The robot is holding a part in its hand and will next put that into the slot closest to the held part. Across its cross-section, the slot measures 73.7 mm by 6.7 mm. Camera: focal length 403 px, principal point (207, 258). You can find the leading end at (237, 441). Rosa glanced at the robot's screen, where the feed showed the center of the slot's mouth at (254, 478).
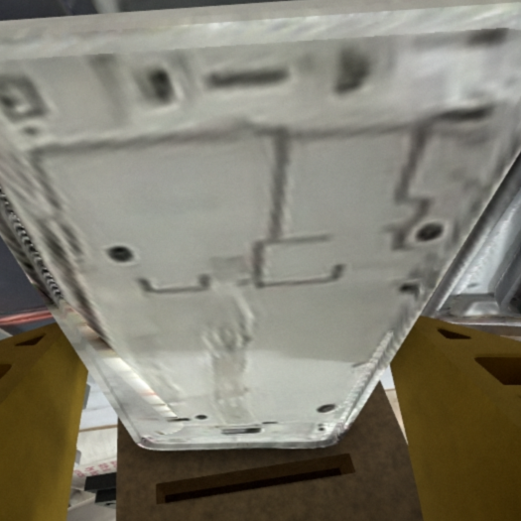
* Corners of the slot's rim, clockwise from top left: (155, 483), (349, 453), (355, 472), (156, 504)
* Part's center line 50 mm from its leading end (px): (236, 386)
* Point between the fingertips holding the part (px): (235, 330)
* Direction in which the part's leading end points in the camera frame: [0.06, 0.65, 0.76]
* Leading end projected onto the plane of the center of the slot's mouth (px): (238, 448)
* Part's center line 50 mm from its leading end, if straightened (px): (234, 388)

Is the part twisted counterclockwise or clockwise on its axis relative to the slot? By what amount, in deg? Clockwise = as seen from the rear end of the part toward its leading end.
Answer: Clockwise, 7°

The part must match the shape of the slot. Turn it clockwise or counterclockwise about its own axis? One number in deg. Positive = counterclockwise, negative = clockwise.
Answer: 7

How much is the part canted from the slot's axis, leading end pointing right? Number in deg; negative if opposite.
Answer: -1

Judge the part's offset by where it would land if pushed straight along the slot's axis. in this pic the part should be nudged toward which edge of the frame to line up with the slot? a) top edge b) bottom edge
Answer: b

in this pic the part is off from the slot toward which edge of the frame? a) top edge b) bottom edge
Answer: a

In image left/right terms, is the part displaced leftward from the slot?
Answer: Yes

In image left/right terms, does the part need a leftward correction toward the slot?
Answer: No

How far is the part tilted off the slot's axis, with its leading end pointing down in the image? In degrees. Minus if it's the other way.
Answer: 1

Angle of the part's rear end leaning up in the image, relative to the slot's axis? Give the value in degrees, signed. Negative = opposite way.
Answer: 1
